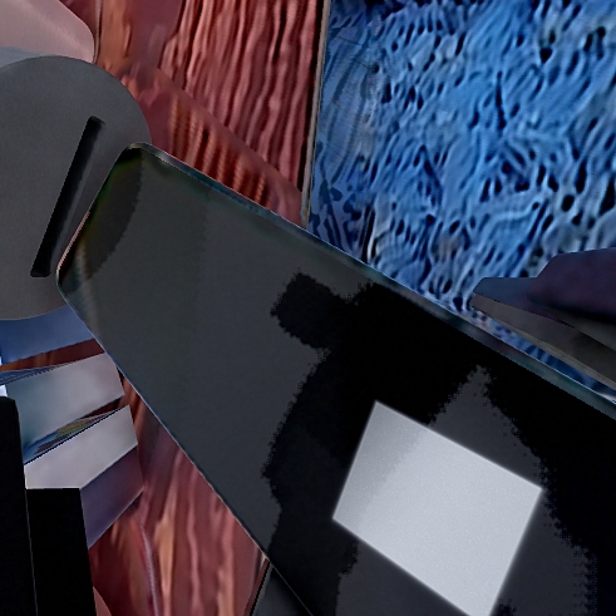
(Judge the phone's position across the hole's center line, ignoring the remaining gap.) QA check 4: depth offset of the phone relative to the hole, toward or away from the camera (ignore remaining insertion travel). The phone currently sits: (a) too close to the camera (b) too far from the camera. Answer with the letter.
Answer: a
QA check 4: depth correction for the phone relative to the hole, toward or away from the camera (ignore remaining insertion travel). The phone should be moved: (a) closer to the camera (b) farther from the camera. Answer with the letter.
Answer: b
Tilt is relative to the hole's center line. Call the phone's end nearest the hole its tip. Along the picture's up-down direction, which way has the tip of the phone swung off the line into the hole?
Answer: Upward
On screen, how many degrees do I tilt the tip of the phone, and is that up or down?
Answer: 13°, down
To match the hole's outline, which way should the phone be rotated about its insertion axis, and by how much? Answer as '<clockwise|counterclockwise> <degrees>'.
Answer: clockwise 3
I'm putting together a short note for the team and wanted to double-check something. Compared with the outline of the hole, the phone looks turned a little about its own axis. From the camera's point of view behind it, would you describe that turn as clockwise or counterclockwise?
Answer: Counterclockwise
